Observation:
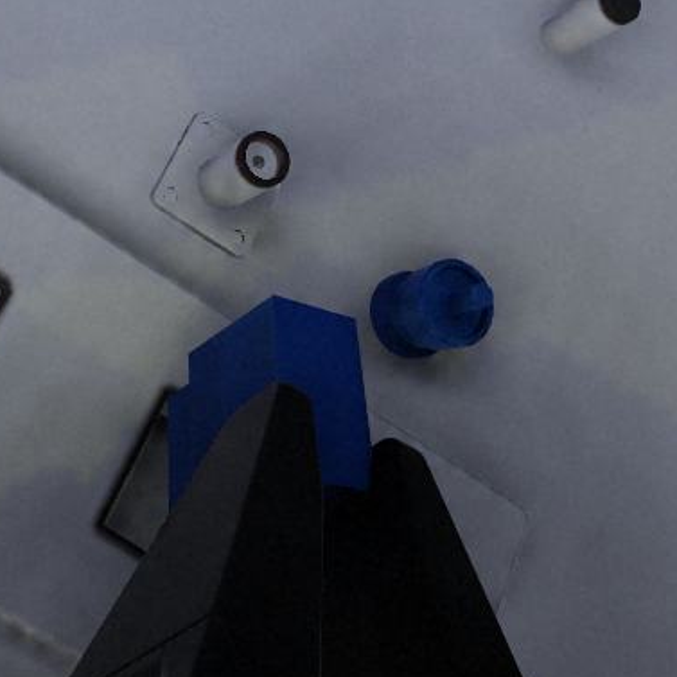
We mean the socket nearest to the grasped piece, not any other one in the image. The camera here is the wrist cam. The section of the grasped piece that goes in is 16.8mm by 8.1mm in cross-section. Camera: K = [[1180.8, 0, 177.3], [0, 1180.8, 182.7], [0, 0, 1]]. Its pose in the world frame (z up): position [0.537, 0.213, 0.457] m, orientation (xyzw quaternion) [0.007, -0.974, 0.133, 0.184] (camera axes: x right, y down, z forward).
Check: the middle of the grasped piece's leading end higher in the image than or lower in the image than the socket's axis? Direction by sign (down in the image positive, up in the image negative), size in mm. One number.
-1.4
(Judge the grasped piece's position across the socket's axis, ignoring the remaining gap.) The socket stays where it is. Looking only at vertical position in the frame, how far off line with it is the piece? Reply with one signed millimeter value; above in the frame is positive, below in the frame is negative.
+1.4 mm
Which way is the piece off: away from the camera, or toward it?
toward
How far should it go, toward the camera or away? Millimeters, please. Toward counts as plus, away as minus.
-2.0 mm
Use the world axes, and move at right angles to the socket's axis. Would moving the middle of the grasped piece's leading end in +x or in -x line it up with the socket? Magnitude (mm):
2.1 mm -x
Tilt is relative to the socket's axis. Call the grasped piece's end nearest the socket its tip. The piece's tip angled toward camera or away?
toward
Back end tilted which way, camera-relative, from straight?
Away from the camera.
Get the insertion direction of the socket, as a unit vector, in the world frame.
[0.00, 0.00, -1.00]
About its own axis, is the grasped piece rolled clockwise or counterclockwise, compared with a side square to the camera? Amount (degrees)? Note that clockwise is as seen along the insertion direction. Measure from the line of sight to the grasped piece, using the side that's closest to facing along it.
33° clockwise
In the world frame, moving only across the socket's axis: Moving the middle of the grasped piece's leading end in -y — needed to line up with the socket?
No
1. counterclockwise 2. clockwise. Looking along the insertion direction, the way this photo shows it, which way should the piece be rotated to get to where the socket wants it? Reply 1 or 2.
2
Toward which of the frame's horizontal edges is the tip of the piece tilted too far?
Toward the bottom edge
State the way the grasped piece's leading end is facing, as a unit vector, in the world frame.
[0.22, 0.26, -0.94]
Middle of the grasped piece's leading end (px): x=194, y=465
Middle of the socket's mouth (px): x=171, y=479
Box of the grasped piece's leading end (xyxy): [167, 397, 222, 533]
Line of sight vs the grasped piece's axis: 38°
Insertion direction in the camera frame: [-0.36, 0.26, 0.90]
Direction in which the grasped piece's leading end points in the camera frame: [-0.53, 0.48, 0.70]
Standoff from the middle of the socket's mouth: 13.9 mm
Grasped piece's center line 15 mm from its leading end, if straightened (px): x=243, y=460
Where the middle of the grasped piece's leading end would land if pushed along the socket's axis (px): x=156, y=470
